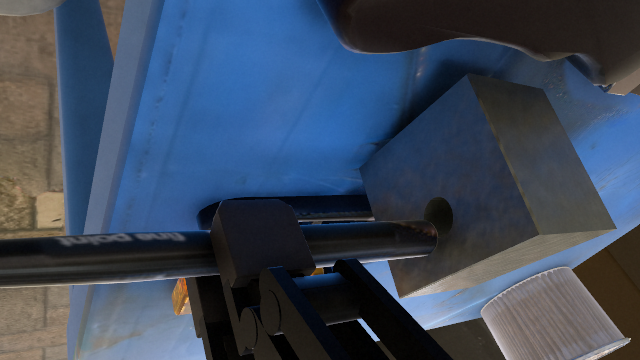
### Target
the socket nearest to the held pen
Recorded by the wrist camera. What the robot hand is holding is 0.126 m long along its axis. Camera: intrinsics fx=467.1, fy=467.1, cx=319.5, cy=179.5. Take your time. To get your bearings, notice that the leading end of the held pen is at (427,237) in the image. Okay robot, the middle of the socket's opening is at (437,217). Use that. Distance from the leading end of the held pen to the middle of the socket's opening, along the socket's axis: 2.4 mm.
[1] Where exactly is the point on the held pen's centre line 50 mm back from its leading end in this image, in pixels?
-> (283,245)

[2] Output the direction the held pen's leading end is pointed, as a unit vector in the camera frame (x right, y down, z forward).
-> [0.84, 0.03, 0.55]

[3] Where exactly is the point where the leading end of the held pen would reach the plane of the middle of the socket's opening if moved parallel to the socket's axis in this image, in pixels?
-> (432,237)

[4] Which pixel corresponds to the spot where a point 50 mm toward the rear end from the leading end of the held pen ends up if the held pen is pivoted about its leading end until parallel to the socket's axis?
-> (283,247)

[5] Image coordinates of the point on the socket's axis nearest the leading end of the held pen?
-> (432,217)

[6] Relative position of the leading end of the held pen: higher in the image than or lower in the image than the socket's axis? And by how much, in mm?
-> lower, 6 mm

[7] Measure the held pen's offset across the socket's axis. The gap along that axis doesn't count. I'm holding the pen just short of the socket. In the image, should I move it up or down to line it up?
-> up

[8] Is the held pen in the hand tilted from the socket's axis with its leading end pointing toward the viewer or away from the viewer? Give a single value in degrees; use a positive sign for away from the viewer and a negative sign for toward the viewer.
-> 0

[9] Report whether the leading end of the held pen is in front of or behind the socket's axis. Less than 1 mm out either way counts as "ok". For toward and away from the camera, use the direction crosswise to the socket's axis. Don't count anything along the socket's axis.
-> behind
